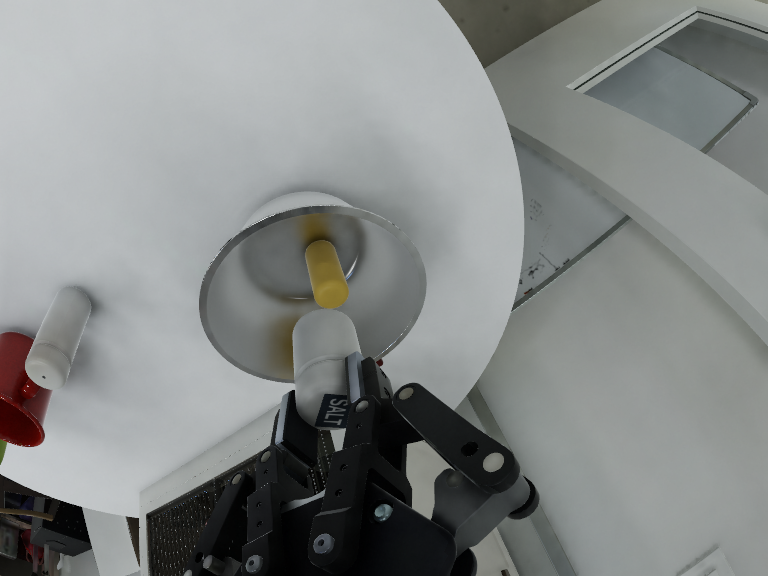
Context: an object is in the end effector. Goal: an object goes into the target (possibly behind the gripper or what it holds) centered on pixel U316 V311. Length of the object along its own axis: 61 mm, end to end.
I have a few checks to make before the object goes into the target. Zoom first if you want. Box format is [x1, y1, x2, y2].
[80, 50, 470, 440]
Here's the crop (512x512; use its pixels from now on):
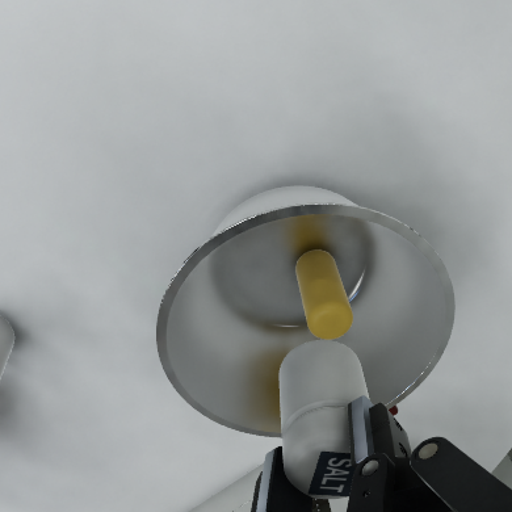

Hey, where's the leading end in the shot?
[320, 370]

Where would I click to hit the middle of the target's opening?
[310, 343]

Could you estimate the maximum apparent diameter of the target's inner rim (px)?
281 px

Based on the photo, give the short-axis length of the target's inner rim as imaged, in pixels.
213 px

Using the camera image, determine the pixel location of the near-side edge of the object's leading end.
[312, 338]

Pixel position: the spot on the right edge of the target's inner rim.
[445, 311]

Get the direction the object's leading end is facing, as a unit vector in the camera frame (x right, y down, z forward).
[-0.21, -0.53, 0.82]

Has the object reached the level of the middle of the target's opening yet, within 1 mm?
No

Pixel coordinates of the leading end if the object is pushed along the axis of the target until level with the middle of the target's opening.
[310, 332]

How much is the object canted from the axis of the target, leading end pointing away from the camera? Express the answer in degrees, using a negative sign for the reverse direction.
7

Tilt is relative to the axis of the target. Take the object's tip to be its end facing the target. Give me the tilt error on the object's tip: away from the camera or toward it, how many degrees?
Away from the camera, 7°

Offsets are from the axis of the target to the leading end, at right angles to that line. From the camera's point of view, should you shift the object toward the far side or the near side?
The far side

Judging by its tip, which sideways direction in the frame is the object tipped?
Right
